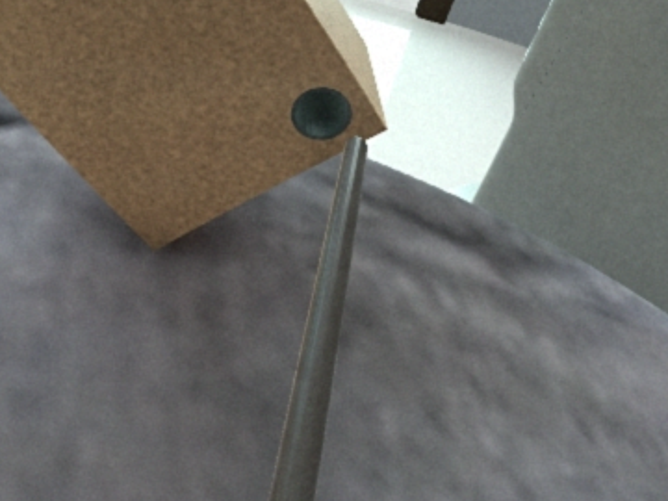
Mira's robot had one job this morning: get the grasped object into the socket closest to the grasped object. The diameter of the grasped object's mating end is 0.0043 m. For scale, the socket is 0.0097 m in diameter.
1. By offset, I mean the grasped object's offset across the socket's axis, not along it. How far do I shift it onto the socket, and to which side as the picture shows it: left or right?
6 mm to the left

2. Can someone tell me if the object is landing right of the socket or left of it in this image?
It's landing right of it.

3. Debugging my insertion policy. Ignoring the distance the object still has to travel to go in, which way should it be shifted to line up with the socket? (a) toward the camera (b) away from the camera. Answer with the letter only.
b

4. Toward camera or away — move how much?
1 mm away from the camera.

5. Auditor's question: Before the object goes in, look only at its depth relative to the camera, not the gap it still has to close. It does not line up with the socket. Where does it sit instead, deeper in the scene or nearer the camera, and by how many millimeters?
Nearer the camera, 1 mm

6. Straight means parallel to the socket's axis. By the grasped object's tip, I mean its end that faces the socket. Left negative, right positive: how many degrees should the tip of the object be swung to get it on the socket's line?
-10°
